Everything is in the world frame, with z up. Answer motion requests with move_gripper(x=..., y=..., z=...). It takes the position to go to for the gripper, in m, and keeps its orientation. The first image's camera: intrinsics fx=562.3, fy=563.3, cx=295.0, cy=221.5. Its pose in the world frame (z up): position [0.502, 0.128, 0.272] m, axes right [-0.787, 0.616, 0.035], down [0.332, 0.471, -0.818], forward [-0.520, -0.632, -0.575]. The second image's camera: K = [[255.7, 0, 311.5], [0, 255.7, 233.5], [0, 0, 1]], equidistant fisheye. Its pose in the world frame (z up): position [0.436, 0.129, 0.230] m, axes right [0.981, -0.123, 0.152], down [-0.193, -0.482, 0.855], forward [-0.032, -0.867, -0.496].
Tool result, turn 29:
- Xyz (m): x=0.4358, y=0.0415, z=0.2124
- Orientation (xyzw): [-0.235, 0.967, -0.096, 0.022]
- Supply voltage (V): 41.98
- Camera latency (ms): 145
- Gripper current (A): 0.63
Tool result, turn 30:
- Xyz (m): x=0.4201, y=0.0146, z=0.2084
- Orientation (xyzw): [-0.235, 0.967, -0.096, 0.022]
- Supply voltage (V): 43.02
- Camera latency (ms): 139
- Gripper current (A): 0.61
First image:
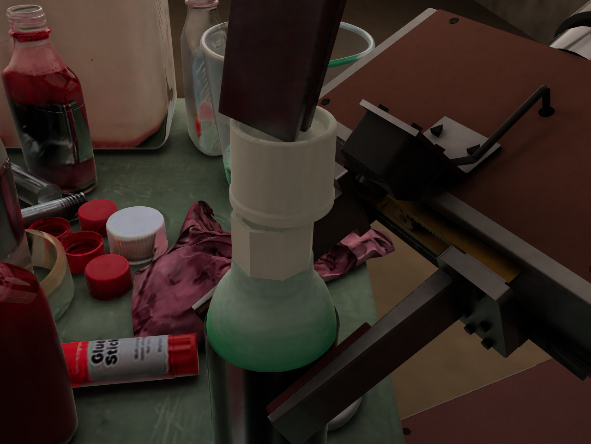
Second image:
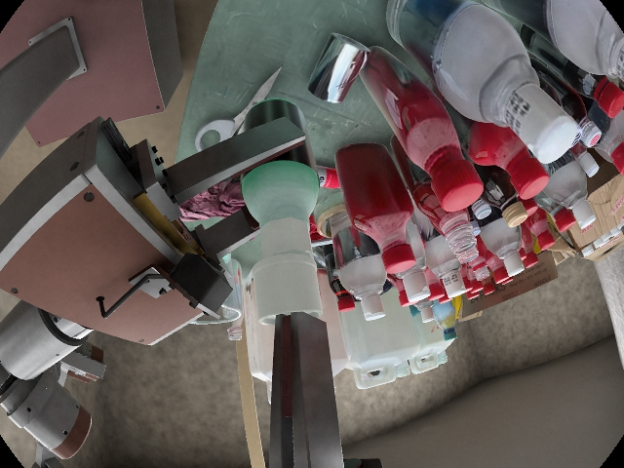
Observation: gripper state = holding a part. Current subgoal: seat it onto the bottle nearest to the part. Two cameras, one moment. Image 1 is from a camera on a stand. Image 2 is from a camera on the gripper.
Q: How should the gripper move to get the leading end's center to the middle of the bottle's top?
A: move_gripper(x=0.4228, y=0.0141, z=0.2055)
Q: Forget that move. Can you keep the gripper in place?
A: move_gripper(x=0.4201, y=0.0146, z=0.2084)
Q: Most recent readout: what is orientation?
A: [-0.235, 0.967, -0.096, 0.022]
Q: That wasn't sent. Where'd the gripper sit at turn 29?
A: x=0.4358, y=0.0415, z=0.2124
